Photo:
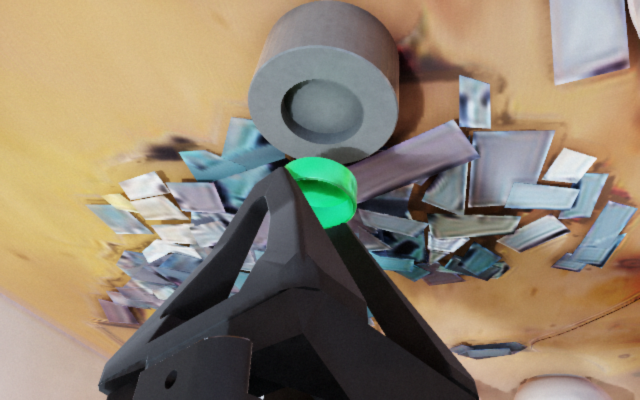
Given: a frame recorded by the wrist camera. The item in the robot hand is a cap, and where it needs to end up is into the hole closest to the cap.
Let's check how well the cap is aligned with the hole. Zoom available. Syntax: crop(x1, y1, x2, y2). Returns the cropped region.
crop(220, 20, 450, 250)
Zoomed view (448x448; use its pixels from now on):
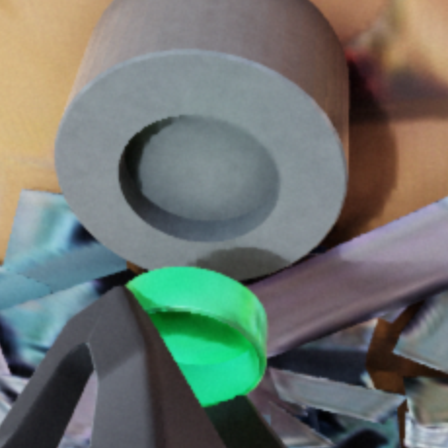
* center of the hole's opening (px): (198, 183)
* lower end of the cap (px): (191, 316)
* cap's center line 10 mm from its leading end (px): (184, 357)
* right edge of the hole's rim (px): (278, 197)
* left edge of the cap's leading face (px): (115, 303)
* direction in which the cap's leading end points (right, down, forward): [0.12, -0.78, 0.61]
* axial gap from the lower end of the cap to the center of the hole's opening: 20.0 mm
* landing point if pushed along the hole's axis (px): (203, 243)
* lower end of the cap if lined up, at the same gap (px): (185, 258)

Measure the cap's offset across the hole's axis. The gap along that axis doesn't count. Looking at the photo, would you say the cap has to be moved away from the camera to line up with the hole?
No

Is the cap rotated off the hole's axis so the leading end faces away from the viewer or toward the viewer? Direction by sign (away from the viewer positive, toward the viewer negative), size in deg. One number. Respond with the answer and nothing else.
0
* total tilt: 0°
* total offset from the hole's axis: 15.8 mm
